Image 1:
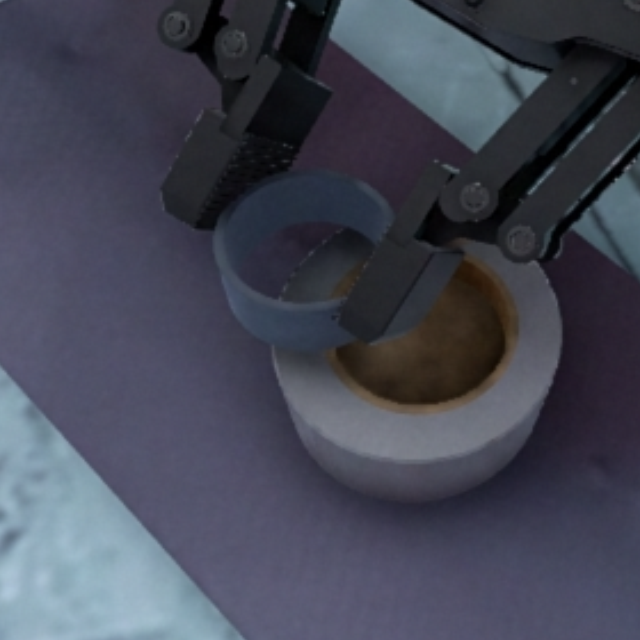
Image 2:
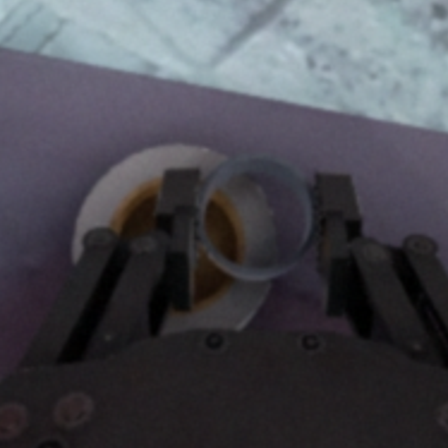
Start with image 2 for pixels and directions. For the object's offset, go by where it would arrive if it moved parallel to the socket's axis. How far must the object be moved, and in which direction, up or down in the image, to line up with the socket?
4.9 mm down
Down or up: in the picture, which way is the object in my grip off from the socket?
up
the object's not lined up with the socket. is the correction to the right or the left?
to the left
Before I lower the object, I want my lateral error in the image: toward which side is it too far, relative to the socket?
The right.
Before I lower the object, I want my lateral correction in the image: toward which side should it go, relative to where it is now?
The left.
